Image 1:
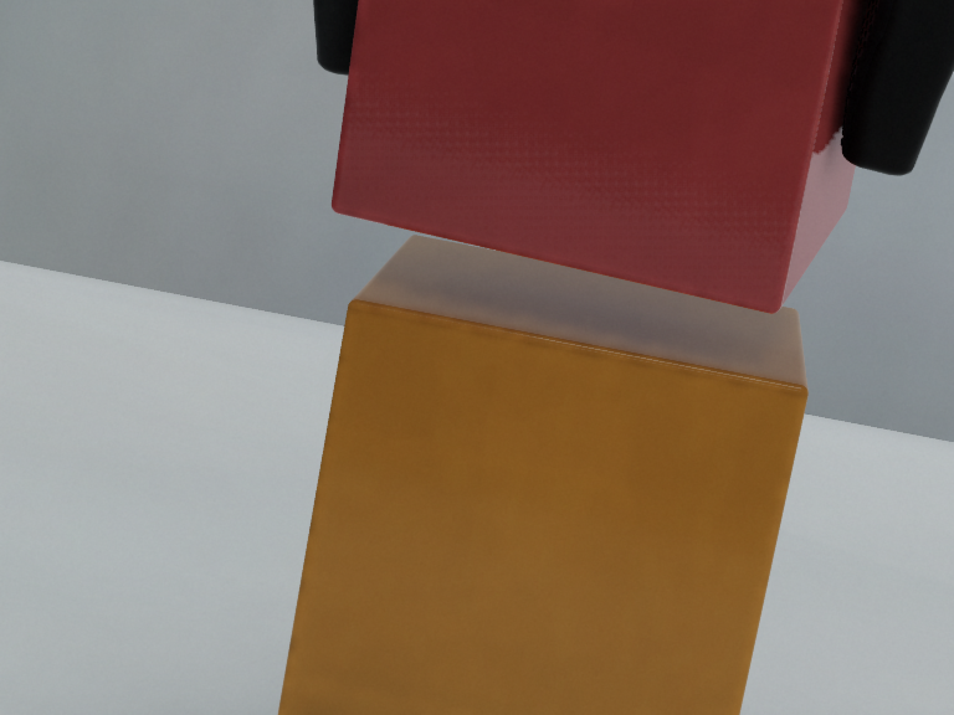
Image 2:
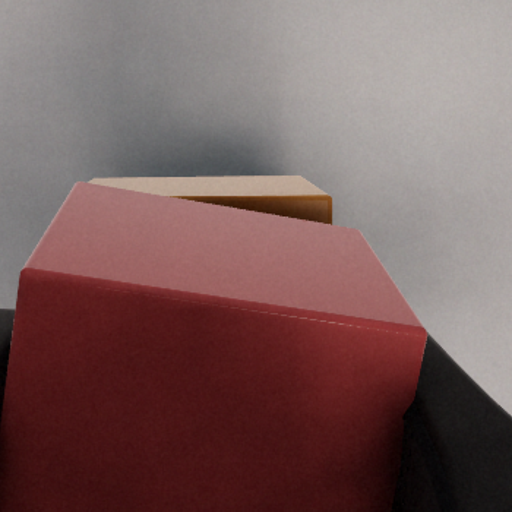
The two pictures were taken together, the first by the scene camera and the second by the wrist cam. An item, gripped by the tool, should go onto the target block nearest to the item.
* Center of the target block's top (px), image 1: (592, 303)
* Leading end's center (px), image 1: (604, 214)
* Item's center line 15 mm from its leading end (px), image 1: (631, 56)
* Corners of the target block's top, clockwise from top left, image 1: (407, 231), (803, 307), (812, 389), (345, 298)
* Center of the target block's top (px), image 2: (199, 329)
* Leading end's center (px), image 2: (196, 340)
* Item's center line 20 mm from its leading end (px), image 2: (196, 400)
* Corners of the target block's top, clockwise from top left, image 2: (62, 195), (334, 193), (334, 460), (66, 462)
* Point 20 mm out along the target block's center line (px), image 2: (200, 365)
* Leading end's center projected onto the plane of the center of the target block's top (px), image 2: (196, 326)
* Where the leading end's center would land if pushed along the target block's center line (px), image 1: (587, 301)

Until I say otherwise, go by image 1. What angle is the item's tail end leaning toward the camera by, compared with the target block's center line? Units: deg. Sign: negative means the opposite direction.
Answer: 7

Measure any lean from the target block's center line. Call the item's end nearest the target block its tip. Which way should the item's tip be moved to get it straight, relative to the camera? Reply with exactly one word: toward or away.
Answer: toward

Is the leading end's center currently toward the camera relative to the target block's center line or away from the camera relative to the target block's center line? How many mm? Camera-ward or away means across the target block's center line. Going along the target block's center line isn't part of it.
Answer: 0.4 mm away

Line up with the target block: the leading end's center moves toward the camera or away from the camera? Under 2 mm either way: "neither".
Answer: neither

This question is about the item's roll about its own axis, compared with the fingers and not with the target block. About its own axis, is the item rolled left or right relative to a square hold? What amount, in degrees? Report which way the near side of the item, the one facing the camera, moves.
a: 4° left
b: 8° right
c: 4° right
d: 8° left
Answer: d

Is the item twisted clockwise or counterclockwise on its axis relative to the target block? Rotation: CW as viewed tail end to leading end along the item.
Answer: Clockwise

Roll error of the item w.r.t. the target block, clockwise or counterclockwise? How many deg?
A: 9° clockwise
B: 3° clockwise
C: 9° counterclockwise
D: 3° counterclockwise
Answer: A

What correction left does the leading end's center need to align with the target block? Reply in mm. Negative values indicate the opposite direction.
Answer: -0.4

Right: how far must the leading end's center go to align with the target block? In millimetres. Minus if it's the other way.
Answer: 0.4

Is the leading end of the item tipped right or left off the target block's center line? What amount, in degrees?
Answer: 1° right
